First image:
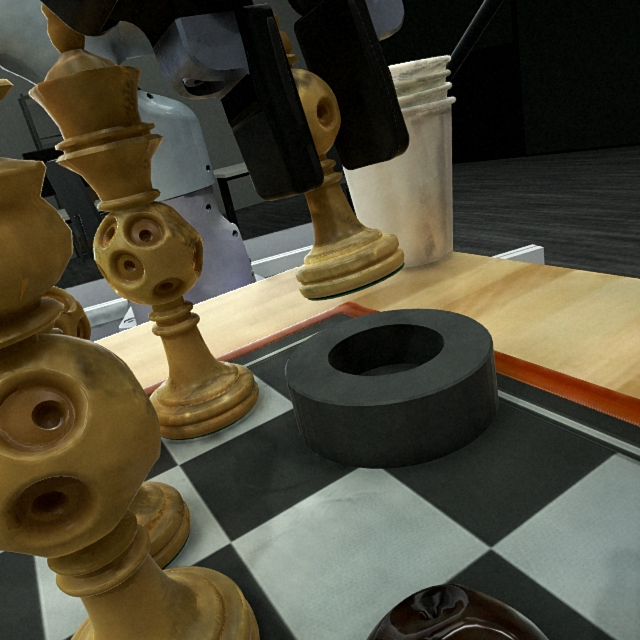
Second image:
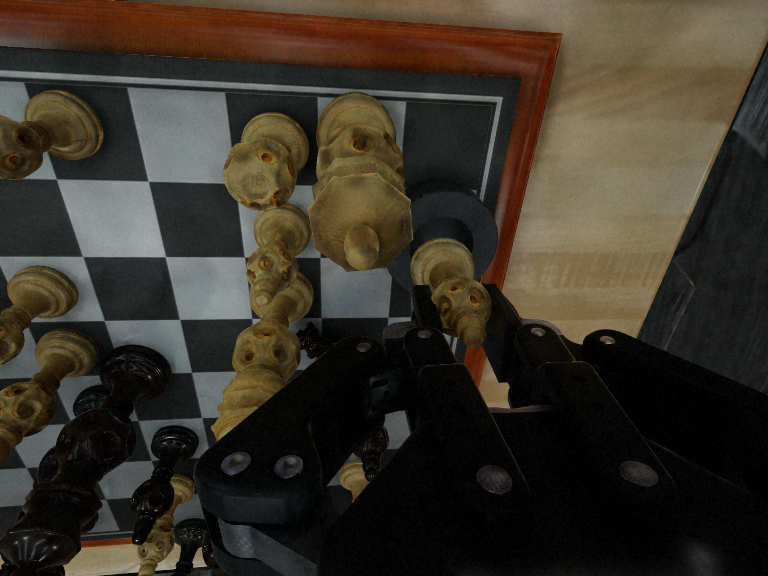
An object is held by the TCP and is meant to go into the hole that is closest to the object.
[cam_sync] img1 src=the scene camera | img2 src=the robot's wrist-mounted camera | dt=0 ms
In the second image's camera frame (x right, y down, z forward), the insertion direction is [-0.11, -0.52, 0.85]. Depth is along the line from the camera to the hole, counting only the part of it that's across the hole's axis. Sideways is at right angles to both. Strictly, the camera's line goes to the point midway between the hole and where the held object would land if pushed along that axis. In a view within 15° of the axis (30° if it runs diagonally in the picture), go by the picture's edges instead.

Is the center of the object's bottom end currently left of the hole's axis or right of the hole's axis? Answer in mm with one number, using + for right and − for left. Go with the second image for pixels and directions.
-4.0
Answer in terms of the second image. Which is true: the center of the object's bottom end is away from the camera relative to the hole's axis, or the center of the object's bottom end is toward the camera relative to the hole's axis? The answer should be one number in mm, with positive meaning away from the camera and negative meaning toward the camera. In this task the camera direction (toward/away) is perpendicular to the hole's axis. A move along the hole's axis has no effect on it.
-3.5
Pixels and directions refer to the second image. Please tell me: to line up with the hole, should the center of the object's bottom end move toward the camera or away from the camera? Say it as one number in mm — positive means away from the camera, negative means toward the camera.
3.5
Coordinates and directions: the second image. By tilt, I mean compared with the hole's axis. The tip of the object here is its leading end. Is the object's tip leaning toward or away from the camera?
It's leaning away from the camera.
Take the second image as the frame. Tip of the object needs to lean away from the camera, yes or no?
No
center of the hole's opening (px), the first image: (384, 348)
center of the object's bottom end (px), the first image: (353, 280)
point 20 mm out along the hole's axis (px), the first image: (373, 282)
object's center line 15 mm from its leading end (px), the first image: (334, 226)
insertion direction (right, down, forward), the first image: [0.20, 0.91, 0.36]
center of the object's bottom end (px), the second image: (441, 266)
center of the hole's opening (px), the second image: (441, 247)
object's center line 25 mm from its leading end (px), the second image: (451, 288)
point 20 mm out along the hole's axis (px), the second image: (450, 266)
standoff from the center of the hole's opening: 22.2 mm
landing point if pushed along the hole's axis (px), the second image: (431, 245)
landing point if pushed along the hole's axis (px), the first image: (367, 354)
